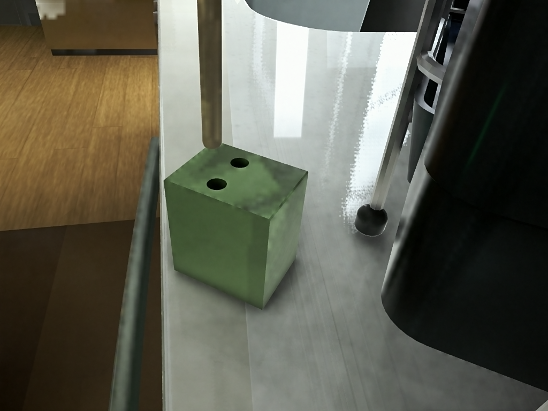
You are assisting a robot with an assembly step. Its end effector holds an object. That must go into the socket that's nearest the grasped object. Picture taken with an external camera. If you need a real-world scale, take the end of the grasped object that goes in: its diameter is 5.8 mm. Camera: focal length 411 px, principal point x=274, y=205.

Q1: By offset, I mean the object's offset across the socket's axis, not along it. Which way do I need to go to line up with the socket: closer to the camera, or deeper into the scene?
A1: Deeper into the scene.

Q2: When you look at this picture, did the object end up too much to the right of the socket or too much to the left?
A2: left

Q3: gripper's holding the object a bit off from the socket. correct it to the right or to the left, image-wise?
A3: to the right

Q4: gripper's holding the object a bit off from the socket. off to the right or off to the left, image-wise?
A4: to the left
